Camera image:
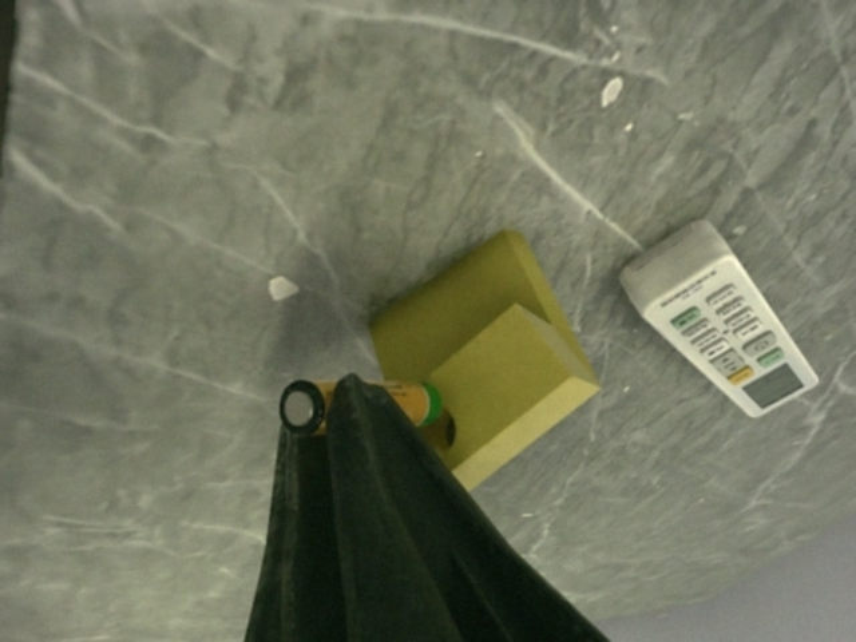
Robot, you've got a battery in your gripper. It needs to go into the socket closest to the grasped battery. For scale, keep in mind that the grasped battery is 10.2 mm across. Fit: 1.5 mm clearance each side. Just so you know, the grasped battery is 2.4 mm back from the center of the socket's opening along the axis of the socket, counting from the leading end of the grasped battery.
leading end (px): [426, 403]
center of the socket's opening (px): [429, 430]
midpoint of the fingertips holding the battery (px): [372, 420]
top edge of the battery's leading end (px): [427, 381]
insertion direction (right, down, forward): [0.40, 0.16, 0.90]
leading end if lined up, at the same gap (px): [425, 430]
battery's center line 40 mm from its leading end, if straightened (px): [337, 391]
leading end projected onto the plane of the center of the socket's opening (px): [430, 403]
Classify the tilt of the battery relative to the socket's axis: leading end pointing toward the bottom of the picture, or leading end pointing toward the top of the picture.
up
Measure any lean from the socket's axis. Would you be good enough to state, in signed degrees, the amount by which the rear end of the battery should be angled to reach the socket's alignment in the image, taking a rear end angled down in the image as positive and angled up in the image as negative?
-5°
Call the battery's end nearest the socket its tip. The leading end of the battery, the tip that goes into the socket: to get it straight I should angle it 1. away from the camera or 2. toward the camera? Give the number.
1
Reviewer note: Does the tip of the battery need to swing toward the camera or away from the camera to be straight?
The tip needs to swing 7° away from the camera.
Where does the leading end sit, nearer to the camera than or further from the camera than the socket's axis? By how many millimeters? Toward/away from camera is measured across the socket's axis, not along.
further, 0.4 mm
